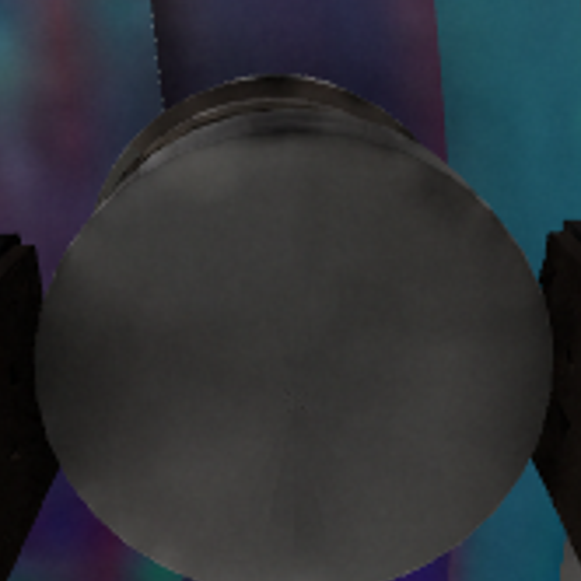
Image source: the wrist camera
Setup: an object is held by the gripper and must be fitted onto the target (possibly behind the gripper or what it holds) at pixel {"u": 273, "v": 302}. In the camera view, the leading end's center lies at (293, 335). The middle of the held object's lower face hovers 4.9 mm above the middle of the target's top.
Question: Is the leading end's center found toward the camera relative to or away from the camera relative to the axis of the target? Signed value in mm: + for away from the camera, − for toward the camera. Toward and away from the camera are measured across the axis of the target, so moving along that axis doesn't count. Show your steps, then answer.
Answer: Leading end at (293, 335), target at (273, 302)
Gap along the axis ≈ 4.9 mm
Pushed straight on, it lands at (293, 321)
Its miss has a component of 18.6 px away from the camera
Scale that way ≈ 8.33 px/mm
Offset = 18.6 / 8.33 = 2.2 mm
Answer: 2.2
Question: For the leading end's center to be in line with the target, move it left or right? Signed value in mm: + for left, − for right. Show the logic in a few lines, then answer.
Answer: Leading end at (293, 335), target at (273, 302)
Gap along the axis ≈ 4.9 mm
Pushed straight on, it lands at (293, 321)
Its miss has a component of 19.5 px right
Scale that way ≈ 8.75 px/mm
Offset = 19.5 / 8.75 = 2.2 mm
Answer: 2.2
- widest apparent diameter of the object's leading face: 445 px
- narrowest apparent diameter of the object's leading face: 409 px
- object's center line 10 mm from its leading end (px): (293, 376)
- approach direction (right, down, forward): [0.05, -0.24, 0.97]
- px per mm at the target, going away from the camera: 8.4
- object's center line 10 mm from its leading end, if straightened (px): (294, 369)
